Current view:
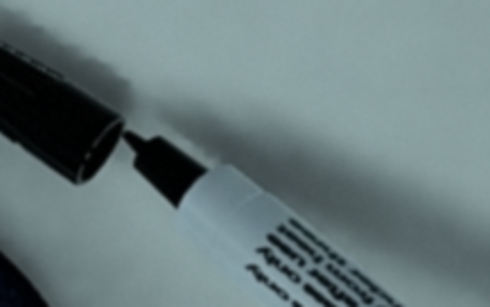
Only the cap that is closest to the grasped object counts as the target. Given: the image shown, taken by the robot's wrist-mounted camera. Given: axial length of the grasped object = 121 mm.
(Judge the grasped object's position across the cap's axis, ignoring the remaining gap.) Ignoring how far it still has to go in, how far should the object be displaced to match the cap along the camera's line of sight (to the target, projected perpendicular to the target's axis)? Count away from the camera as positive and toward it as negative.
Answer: +4.3 mm

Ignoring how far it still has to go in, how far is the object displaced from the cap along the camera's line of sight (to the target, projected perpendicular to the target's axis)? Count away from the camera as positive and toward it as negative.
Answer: -4.3 mm

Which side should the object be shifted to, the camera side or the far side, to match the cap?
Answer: The far side, 4.3 mm.

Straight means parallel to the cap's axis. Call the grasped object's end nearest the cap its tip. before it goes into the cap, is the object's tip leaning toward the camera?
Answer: no

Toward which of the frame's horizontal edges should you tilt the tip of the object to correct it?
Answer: Toward the bottom edge

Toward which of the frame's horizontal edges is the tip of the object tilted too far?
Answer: Toward the top edge

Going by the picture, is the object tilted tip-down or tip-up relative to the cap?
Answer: tip-up

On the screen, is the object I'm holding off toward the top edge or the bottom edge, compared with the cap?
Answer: top

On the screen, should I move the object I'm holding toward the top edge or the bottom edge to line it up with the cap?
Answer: bottom
